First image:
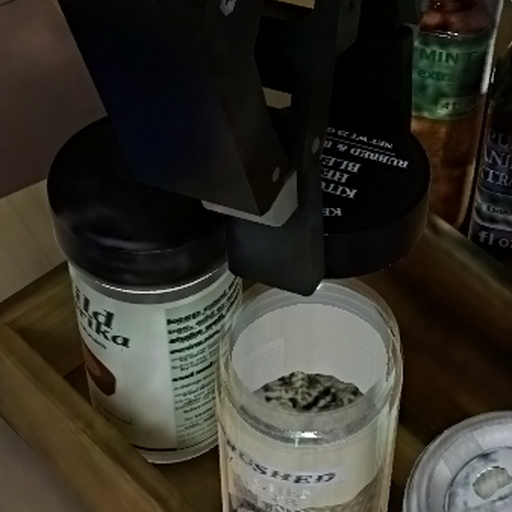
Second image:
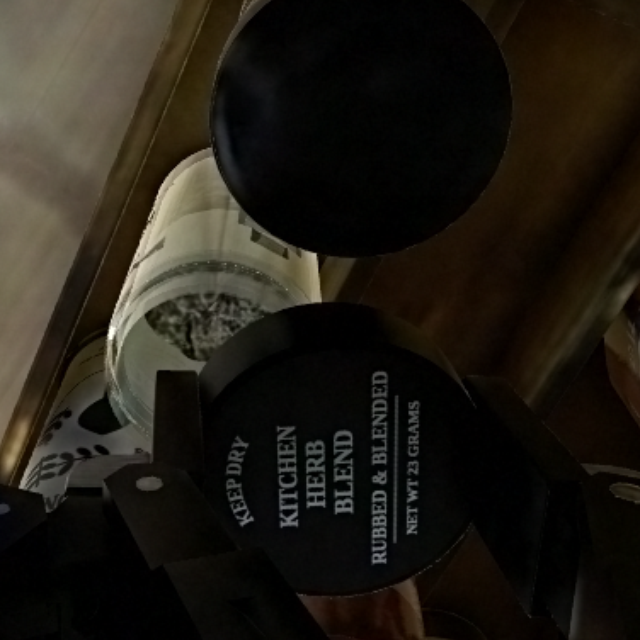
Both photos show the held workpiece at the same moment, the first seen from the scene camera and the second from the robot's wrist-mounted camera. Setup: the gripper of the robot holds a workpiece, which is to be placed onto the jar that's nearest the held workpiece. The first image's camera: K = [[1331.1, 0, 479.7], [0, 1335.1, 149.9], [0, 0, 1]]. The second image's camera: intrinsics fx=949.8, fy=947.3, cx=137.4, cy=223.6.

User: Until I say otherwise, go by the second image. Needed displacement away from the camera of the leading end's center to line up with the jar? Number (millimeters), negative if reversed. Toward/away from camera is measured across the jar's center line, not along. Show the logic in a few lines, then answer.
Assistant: The second image: leading end at [323, 430], jar at [211, 382]
The first image: leading end at [326, 207], jar at [310, 339]
Let g be the gap along the axis, d the offset away from the second image's camera, and s the offset to the right in the second image
s ≈ 21.2 mm
In the second image it looks 5.4 mm out along the axis: 0.5 g + 0.86 d - 0.09 s = 5.4
In the first image it looks 31.6 mm out along the axis: 0.58 g - 0.31 d + 0.76 s = 31.6
Solving: g = 23.8 mm, d = -5.4 mm
Answer: 5.4
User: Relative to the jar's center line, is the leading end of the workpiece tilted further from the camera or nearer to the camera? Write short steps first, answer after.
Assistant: Leading end at [323, 430]
10 mm back along its center line: [333, 461]
If it were straight, that would be at [326, 463]
The difference has a component of 1.6 px nearer to the camera
At about 5.16 px/mm, that's 1.6 / 5.16 = 0.3 mm
Its tail end leans asin(0.3 / 10) = 2° that way, so its leading end points further from the camera
Answer: further
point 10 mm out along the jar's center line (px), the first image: [311, 315]
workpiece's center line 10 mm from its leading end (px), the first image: [328, 176]
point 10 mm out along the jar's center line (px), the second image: [207, 408]
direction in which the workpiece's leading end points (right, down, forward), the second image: [0.02, -0.32, 0.95]
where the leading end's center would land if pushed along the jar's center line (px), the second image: [318, 363]
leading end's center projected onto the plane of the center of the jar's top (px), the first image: [324, 269]
